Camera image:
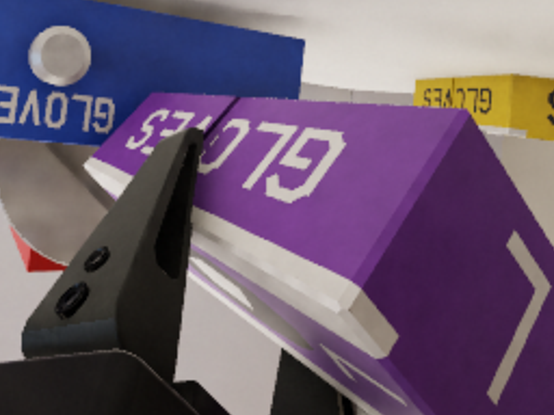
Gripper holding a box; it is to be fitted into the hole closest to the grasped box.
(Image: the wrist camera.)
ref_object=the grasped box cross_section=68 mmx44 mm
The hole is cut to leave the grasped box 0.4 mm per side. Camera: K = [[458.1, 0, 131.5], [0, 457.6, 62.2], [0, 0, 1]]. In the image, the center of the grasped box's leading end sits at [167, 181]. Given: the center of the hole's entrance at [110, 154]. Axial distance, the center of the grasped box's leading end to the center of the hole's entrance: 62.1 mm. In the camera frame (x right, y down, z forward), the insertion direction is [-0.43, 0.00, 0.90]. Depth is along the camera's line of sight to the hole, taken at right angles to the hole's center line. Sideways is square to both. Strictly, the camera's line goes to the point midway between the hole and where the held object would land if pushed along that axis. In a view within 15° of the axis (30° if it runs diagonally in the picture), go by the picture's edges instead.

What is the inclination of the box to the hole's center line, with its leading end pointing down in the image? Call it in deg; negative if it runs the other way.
1

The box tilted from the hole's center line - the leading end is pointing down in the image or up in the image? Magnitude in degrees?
down, 1 degree

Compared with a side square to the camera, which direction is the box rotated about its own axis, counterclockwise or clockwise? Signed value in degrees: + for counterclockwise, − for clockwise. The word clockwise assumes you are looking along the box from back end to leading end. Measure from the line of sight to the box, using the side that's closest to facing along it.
-22

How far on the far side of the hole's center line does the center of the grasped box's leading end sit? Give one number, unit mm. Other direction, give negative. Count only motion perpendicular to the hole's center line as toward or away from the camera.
1.1

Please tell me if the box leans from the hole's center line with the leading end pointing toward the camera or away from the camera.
away

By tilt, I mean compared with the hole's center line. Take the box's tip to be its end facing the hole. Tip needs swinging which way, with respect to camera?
Toward the camera.

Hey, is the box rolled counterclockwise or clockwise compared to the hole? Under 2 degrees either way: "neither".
neither
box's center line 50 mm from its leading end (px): [237, 211]
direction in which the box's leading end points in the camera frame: [-0.40, 0.04, 0.92]
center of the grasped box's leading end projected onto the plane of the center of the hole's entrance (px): [112, 155]
